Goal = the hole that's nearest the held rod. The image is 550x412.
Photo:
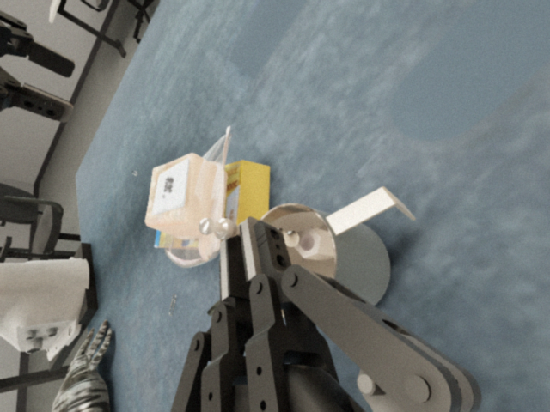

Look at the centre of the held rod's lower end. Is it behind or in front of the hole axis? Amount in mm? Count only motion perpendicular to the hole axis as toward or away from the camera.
4 mm behind
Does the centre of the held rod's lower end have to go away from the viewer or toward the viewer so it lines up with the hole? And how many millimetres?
4 mm toward
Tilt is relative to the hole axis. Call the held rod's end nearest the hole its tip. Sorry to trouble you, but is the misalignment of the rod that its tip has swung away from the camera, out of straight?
Yes
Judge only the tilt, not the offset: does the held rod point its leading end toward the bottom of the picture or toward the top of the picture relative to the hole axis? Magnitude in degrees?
1° up
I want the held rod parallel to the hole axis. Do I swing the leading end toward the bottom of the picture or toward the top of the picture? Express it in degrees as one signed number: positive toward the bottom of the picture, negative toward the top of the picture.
1
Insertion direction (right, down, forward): [0.62, 0.21, 0.75]
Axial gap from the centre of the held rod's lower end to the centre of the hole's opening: 13 mm
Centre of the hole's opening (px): [307, 242]
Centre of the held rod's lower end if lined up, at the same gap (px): [297, 240]
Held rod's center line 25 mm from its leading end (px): [271, 235]
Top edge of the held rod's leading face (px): [294, 231]
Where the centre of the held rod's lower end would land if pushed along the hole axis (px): [302, 241]
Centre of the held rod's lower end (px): [293, 239]
